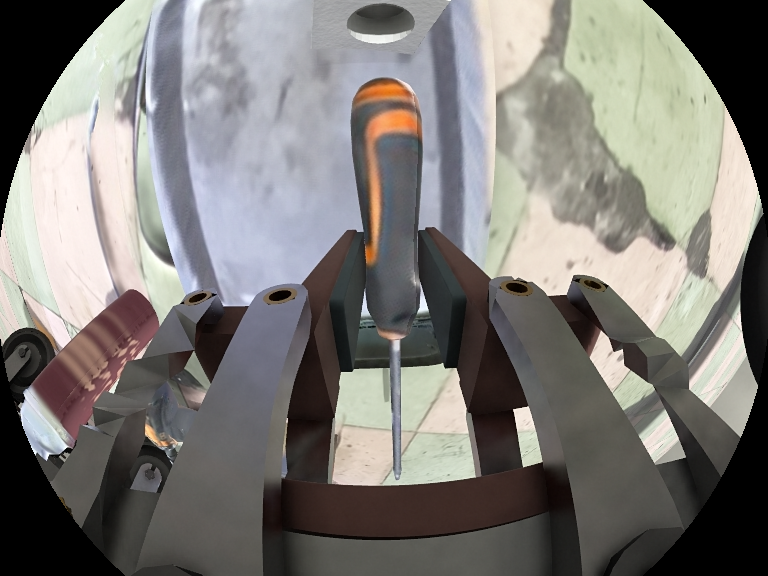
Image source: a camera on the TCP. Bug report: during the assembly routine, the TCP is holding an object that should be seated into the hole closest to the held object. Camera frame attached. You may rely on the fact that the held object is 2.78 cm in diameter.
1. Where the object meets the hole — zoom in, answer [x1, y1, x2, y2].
[200, 0, 660, 460]
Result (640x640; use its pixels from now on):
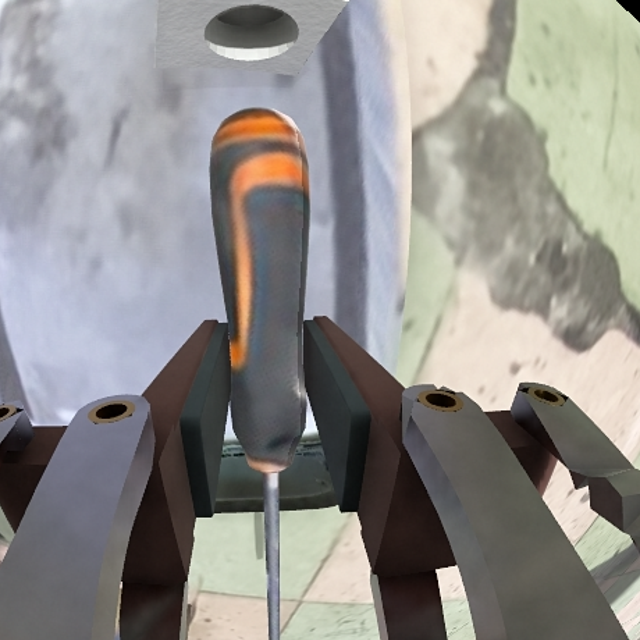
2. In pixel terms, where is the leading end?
[256, 113]
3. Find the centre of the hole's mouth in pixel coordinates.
[251, 34]
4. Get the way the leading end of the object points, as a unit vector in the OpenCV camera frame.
[-0.04, -0.95, -0.32]
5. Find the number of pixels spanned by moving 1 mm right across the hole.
3.2
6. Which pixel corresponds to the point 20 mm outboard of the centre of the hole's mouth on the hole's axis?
[254, 77]
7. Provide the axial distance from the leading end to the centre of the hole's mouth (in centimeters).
3.41
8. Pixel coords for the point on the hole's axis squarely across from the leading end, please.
[257, 112]
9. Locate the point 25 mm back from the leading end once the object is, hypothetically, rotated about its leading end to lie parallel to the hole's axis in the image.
[260, 187]
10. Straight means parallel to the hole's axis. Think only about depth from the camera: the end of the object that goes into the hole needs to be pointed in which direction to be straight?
Away from the camera
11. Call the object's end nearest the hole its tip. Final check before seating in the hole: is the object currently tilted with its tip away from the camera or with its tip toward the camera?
It is tilted with its tip 6° toward the camera.
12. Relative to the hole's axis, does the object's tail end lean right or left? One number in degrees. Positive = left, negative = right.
+1
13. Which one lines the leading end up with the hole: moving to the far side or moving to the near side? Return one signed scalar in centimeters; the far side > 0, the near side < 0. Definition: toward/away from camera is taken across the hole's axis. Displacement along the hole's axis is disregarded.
-0.06
